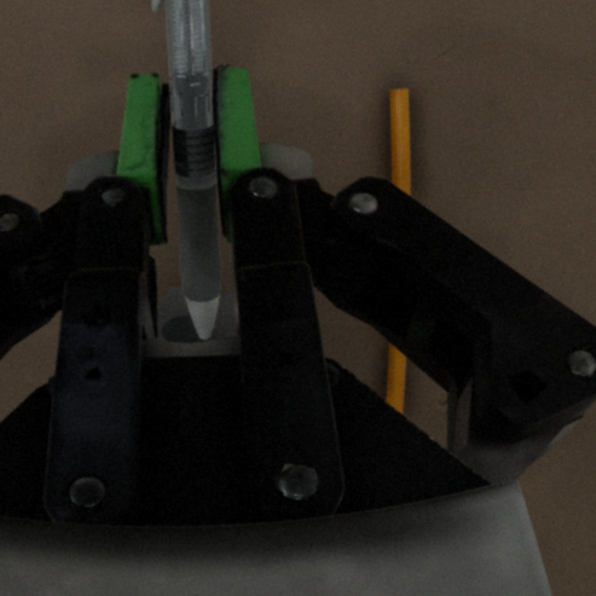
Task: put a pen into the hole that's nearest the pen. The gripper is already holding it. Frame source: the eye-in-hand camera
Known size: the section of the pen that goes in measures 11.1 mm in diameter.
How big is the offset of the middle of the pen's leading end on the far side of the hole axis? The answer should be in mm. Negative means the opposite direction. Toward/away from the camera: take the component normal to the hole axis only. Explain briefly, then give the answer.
Leading end at [204, 336], hole at [188, 329]
Gap along the axis ≈ 0.4 mm
Pushed straight in, it lands at [204, 337]
Its miss has a component of 8.7 px towards the camera
Scale that way ≈ 1.98 px/mm
Offset = 8.7 / 1.98 = 4.4 mm
Final answer: -4.4

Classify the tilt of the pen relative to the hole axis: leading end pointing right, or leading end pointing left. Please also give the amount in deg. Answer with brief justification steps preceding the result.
Leading end at [204, 336]
50 mm back along its center line: [196, 182]
If it were straight, that would be at [194, 180]
The difference has a component of 1.2 px right
At about 3.93 px/mm, that's 1.2 / 3.93 = 0.3 mm
Its back end leans asin(0.3 / 50) = 0° that way
Final answer: 0°

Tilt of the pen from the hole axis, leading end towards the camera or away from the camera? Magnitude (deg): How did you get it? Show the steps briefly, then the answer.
If it were straight, the pen would be seen about 53° from end-on
It's seen about 52° from end-on
Its back end leans 53 - 52 = 1° towards the camera, so its leading end points away from the camera
Final answer: Away, 1°

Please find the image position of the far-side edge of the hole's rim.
[187, 314]

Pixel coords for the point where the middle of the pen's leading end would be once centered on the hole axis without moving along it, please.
[188, 328]
